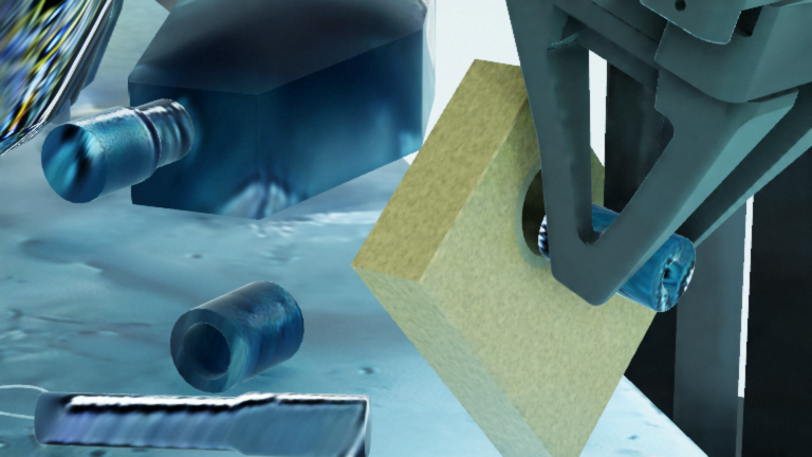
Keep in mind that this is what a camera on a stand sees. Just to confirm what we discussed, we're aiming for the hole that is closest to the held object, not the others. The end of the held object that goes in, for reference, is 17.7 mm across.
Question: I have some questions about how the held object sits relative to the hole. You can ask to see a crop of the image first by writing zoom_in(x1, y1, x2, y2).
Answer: zoom_in(490, 110, 720, 340)
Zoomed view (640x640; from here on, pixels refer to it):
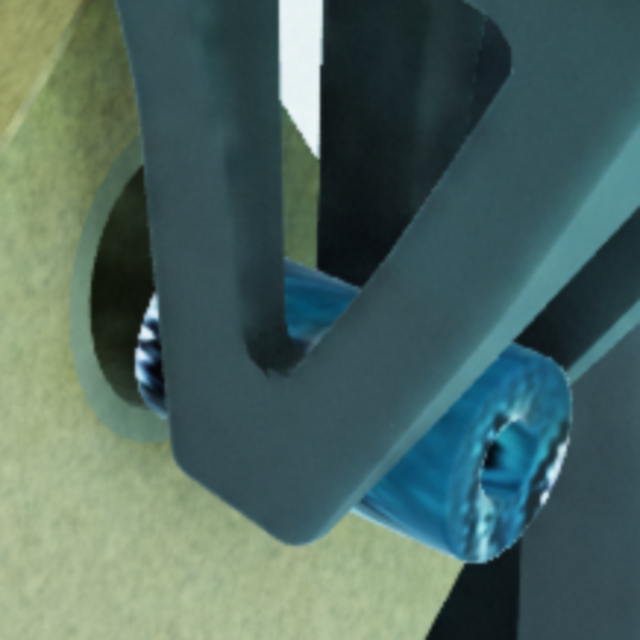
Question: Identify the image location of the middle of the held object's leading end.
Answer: (194, 324)
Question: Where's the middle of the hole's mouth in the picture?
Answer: (171, 276)
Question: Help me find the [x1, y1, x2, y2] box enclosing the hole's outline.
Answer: [89, 143, 250, 409]
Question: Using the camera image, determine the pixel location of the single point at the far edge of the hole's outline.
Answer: (245, 293)
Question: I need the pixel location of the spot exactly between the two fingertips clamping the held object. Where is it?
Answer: (313, 477)
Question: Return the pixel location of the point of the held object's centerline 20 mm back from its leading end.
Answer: (384, 407)
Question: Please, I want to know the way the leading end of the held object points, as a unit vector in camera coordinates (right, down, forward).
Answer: [-0.74, -0.34, 0.58]
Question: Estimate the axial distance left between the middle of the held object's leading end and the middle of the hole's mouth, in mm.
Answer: 1.4
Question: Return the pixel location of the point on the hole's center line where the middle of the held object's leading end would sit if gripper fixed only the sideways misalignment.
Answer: (185, 279)
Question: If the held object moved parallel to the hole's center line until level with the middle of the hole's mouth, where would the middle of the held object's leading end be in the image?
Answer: (180, 321)
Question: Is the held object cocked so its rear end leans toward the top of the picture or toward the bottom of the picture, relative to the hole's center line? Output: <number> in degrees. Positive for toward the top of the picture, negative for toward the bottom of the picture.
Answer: -9.6
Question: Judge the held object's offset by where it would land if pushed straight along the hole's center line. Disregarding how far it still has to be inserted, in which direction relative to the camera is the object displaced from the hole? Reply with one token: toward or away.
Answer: away
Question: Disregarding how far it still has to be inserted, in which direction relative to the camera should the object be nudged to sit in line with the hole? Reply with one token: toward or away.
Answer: toward
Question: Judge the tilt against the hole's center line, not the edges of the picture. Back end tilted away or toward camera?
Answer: away
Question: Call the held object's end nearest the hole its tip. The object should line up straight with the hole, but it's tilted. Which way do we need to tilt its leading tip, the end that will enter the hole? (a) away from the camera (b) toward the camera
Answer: a
